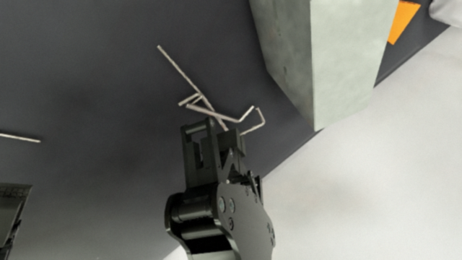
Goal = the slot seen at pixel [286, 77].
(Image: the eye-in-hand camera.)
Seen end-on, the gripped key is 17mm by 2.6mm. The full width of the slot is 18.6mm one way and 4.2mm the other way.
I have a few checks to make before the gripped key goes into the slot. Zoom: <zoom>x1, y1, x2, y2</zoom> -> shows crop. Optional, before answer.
<zoom>200, 50, 310, 160</zoom>
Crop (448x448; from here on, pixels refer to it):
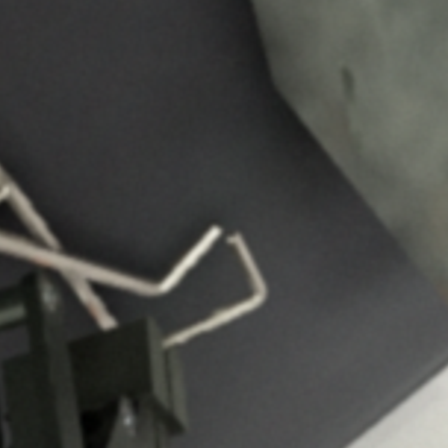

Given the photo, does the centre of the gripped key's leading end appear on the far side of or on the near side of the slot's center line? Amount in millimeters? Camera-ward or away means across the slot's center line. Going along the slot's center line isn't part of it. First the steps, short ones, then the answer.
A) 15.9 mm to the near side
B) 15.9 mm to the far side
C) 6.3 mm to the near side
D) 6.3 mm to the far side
Leading end at [254, 264], slot at [353, 112]
Gap along the axis ≈ 24.4 mm
Pushed straight in, it lands at [383, 202]
Its miss has a component of 10.5 px to the far side
Scale that way ≈ 1.67 px/mm
Offset = 10.5 / 1.67 = 6.3 mm
Answer: D

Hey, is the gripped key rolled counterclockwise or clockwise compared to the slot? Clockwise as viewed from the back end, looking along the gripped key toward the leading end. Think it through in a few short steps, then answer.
Across its leading end, its midline runs from [238, 231] to [269, 295]
Matched to the slot, that would run from [240, 236] to [267, 290]
So it's rolled about 9° counterclockwise
Answer: Counterclockwise

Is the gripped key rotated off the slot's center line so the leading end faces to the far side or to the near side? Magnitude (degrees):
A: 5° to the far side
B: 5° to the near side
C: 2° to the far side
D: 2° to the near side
B
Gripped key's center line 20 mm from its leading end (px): [152, 313]
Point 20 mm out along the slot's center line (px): [241, 167]
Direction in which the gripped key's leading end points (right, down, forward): [0.88, -0.43, -0.18]
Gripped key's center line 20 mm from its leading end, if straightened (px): [151, 314]
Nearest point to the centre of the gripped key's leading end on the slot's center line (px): [217, 179]
